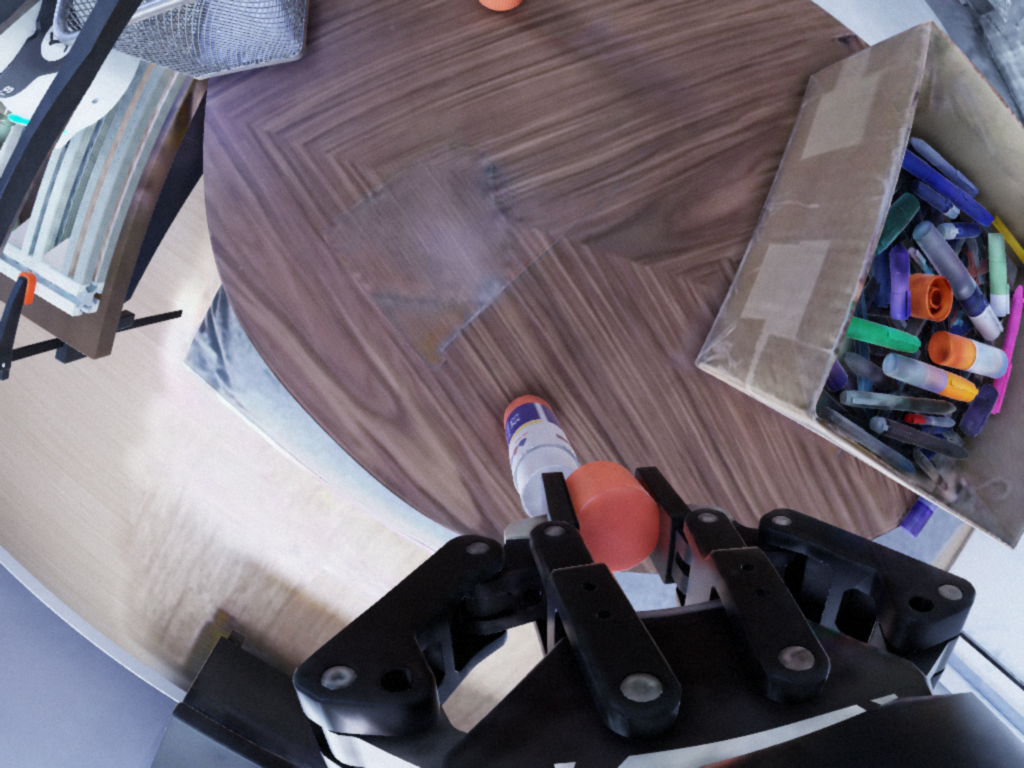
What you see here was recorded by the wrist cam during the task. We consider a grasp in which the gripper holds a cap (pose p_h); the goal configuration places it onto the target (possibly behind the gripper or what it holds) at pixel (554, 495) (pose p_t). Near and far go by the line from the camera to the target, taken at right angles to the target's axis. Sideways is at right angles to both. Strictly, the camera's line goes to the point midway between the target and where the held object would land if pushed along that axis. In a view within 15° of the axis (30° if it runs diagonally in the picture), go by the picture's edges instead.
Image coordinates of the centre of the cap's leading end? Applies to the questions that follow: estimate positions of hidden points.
(599, 500)

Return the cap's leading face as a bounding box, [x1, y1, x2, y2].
[558, 460, 639, 538]

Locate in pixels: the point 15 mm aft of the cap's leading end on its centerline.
(609, 517)

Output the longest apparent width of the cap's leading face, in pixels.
83

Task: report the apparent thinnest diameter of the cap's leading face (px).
75

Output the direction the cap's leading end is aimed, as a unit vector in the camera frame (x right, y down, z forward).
[-0.05, -0.14, 0.99]

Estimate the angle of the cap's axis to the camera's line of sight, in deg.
24

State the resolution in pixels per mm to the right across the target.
2.8

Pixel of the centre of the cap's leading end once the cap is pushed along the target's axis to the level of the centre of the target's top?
(588, 478)

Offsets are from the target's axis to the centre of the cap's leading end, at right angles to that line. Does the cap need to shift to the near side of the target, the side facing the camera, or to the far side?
far

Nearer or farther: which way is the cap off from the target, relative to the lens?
Nearer

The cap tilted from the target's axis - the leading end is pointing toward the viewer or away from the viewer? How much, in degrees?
4 degrees away

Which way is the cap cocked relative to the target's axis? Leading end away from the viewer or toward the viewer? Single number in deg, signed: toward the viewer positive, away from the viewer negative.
-4

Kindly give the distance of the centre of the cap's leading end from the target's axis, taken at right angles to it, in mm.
13

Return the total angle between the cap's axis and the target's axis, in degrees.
5
